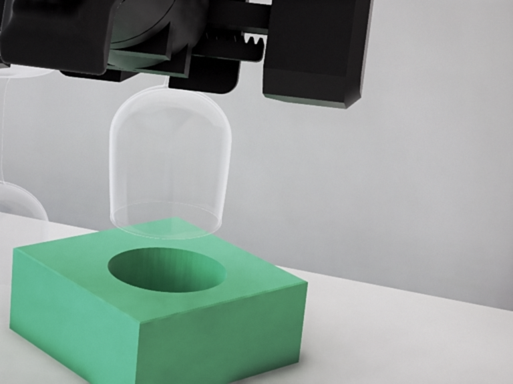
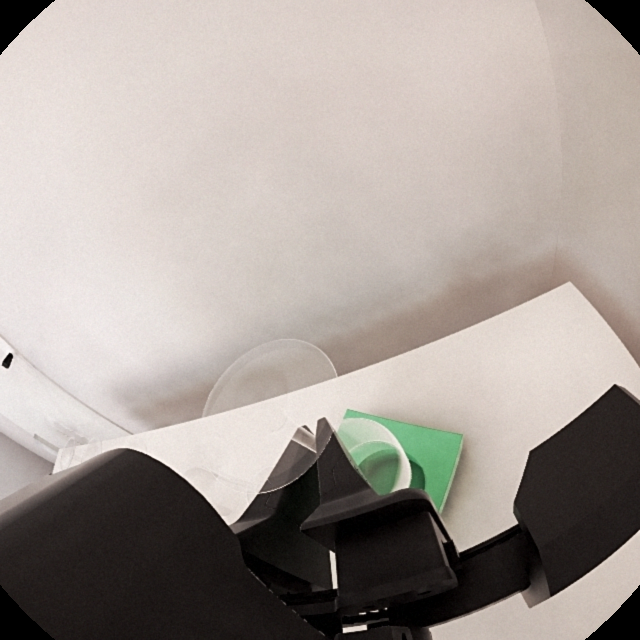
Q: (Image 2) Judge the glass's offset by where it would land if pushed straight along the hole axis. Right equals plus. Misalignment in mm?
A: -4.3 mm
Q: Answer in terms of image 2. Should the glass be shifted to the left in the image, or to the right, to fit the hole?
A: It should be shifted to the right.
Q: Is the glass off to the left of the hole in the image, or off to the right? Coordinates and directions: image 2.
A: It's off to the left.
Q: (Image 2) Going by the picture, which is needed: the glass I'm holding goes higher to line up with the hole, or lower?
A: lower
